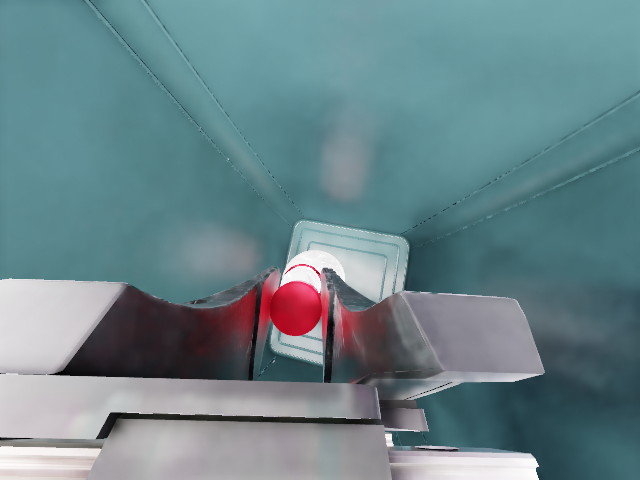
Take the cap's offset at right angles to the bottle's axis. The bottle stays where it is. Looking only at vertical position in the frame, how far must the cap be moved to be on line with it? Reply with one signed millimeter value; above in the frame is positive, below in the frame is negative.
+11.1 mm
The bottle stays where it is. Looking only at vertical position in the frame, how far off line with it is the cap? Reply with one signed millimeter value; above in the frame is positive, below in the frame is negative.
-11.1 mm
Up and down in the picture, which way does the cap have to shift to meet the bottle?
Up
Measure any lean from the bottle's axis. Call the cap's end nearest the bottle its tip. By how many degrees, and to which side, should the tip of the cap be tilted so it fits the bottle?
7.1° to the right
